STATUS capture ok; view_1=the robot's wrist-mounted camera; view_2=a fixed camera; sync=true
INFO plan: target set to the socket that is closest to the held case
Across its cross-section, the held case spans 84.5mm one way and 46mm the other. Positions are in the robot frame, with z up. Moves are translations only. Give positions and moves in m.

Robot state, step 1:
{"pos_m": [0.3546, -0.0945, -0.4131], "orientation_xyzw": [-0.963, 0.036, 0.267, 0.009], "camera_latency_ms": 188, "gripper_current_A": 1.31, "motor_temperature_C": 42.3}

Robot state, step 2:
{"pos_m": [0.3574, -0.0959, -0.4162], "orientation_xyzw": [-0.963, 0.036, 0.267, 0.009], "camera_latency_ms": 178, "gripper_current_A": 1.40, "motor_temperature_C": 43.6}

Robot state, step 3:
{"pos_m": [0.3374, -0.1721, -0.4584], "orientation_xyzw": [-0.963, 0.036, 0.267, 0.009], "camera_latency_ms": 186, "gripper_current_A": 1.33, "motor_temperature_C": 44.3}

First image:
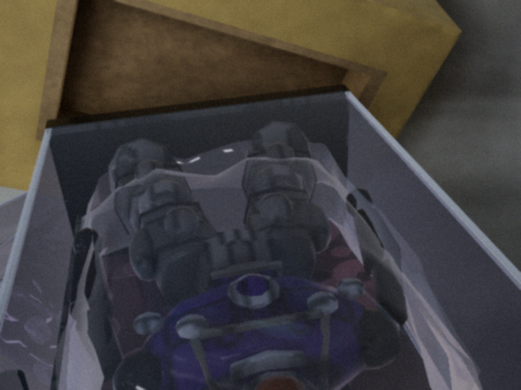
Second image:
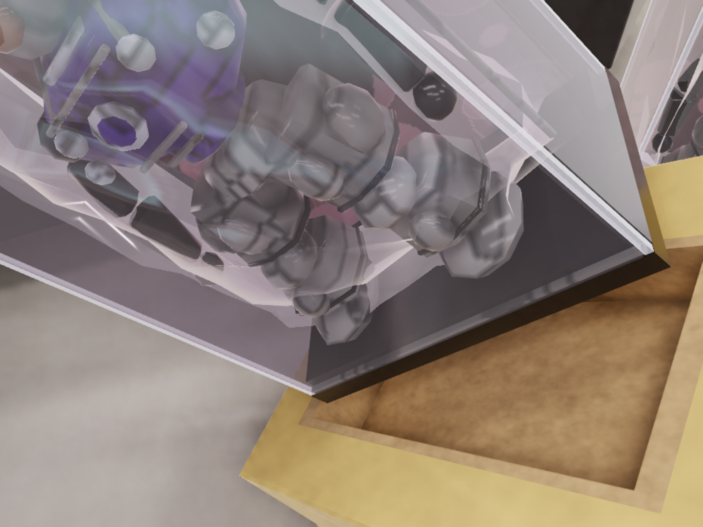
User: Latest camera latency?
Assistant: 186 ms
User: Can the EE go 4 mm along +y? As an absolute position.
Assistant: [0.3374, -0.1681, -0.4584]
